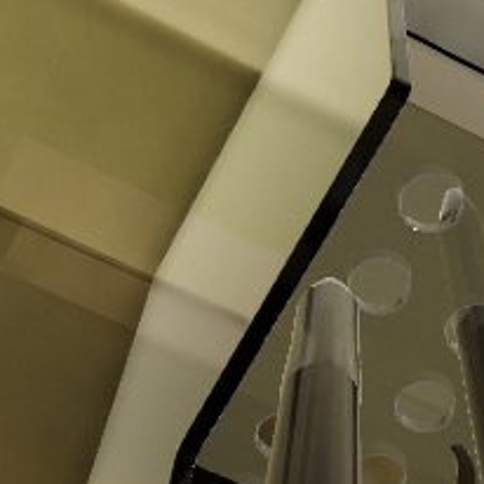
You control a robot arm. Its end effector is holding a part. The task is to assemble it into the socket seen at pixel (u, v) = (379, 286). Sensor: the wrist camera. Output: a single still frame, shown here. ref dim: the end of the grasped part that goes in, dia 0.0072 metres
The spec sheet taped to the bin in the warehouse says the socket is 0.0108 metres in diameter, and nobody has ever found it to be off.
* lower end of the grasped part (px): (330, 285)
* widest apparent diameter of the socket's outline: 60 px
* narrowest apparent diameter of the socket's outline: 51 px
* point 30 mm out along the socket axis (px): (380, 383)
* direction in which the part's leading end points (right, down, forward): [0.00, -0.17, 0.99]
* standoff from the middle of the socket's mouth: 4 mm
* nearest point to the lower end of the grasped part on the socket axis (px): (379, 297)
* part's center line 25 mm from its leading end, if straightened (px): (324, 367)
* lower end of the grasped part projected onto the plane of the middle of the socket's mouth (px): (330, 274)
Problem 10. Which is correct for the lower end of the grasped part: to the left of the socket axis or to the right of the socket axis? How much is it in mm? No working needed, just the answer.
left, 9 mm
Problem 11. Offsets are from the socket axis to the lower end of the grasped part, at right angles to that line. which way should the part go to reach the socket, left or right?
right
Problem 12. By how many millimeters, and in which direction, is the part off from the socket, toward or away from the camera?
2 mm toward the camera
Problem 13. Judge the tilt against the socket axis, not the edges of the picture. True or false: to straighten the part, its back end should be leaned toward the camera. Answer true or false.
false
